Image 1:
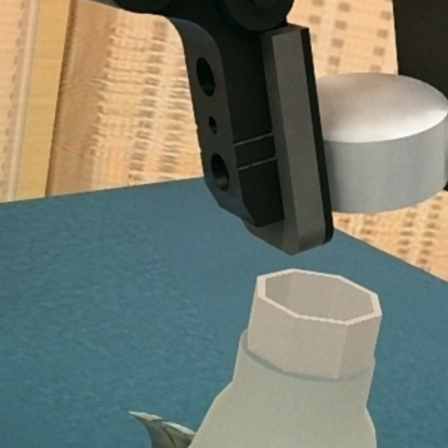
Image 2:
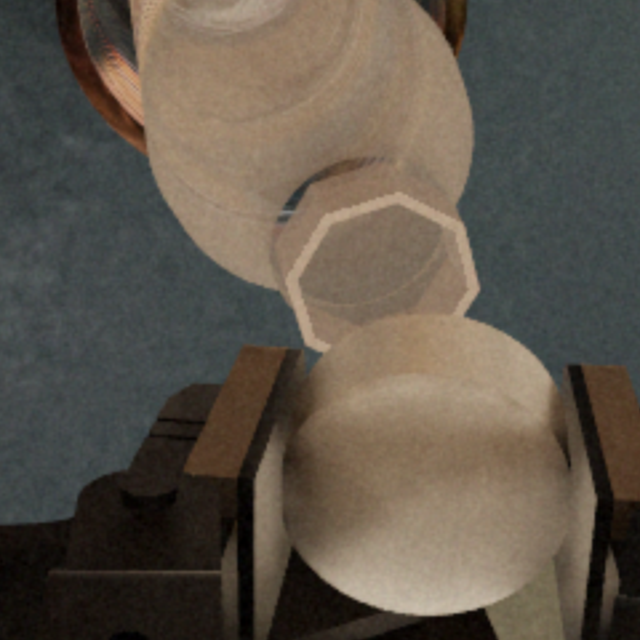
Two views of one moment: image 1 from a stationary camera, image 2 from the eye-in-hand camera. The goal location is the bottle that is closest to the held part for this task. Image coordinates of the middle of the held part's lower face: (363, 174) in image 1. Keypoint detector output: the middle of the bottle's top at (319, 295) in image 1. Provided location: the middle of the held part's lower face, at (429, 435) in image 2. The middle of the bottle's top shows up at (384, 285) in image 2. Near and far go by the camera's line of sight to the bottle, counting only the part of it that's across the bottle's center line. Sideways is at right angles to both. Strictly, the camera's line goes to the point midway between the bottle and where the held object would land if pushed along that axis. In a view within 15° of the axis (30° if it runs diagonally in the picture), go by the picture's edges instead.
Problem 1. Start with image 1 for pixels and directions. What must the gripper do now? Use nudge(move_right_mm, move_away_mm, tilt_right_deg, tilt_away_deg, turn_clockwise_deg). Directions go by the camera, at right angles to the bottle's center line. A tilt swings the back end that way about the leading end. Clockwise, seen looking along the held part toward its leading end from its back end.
nudge(-3.5, 5.0, 12, 10, 0)
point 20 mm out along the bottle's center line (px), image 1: (339, 195)
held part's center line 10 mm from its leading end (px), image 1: (361, 122)
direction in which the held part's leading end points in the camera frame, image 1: [0.02, 0.91, 0.42]
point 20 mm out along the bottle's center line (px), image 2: (420, 359)
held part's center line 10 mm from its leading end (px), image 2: (426, 485)
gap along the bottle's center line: 26.4 mm
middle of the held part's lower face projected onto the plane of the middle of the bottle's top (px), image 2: (381, 328)
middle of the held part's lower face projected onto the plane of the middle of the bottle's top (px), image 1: (335, 309)
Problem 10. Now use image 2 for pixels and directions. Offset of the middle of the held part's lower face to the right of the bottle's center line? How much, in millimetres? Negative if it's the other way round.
-2.7
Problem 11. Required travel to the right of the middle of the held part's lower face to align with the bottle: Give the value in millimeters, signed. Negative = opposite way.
+2.7
